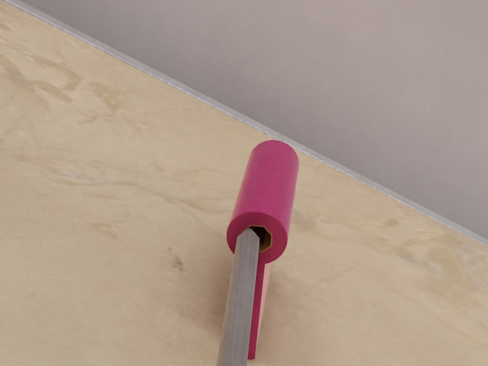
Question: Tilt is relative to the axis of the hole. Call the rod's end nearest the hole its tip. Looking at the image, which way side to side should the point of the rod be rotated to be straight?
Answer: Right
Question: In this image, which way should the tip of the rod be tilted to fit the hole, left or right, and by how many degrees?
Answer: Right, 3 degrees
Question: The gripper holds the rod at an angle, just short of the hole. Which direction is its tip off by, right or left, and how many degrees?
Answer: Left, 3 degrees
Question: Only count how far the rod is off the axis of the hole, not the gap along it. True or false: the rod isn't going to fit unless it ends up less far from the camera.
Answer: False
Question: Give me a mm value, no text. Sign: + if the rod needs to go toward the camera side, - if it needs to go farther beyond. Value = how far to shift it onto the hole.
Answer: -3.9
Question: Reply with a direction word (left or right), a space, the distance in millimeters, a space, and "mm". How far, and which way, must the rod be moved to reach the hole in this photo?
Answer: right 2.4 mm
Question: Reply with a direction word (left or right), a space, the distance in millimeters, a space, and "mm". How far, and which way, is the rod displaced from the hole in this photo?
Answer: left 2.4 mm
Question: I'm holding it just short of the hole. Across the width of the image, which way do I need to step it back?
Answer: To the right.
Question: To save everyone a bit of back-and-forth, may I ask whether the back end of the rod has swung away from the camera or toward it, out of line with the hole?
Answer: Toward
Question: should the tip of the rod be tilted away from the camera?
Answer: no
